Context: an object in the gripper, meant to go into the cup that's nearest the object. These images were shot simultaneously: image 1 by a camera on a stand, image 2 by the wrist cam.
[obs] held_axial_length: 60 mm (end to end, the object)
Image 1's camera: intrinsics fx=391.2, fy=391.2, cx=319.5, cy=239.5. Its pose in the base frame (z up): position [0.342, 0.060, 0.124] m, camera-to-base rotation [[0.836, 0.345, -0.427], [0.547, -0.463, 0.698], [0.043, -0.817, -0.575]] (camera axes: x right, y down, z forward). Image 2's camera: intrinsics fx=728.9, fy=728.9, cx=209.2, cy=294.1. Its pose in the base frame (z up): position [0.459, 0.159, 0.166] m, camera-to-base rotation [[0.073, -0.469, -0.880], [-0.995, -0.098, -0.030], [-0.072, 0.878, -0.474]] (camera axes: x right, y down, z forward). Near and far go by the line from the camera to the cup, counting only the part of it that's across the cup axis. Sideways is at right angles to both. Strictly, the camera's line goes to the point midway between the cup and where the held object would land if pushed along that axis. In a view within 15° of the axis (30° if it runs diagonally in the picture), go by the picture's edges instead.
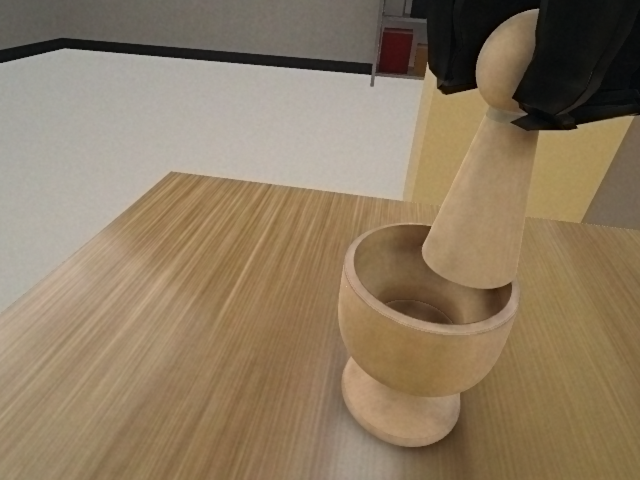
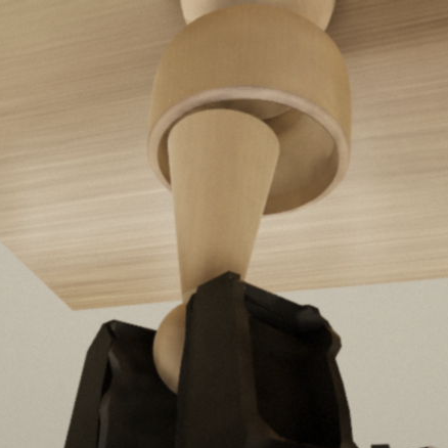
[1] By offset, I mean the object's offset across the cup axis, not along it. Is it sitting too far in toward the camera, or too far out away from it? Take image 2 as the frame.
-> Too far in toward the camera
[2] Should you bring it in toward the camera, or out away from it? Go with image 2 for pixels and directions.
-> Out away from it
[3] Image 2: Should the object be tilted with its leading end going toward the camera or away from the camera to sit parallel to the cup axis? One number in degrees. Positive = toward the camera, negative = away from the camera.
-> -1
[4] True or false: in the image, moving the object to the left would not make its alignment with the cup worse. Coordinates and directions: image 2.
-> False
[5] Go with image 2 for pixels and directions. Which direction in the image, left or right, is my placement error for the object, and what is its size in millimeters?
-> Left, 5.7 mm
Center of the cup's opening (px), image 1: (429, 267)
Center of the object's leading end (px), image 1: (467, 259)
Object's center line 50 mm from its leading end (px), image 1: (529, 63)
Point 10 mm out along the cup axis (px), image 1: (437, 238)
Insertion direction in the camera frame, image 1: [-0.04, 0.82, 0.58]
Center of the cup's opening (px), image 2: (247, 162)
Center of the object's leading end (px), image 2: (223, 146)
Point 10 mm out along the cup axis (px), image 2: (245, 196)
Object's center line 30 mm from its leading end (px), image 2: (213, 262)
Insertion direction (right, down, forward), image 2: [0.07, -0.88, 0.47]
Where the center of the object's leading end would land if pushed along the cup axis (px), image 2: (224, 136)
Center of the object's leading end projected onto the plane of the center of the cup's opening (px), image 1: (465, 267)
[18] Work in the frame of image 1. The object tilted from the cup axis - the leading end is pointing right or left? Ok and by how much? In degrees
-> 0 degrees
